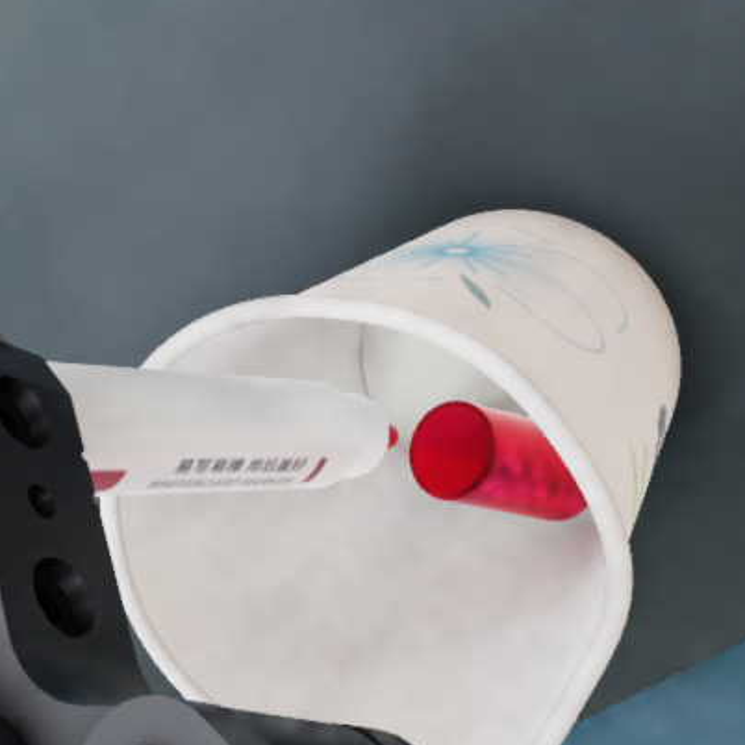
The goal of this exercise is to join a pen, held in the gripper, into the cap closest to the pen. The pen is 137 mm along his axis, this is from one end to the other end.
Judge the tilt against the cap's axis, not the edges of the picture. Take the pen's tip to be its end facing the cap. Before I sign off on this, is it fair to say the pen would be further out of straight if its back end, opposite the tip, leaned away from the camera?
No
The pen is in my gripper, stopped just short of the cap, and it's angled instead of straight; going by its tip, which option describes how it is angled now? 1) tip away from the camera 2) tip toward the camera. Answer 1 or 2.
1
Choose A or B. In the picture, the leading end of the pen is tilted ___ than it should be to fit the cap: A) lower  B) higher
B
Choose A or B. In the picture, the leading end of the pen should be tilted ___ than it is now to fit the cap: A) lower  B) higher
A
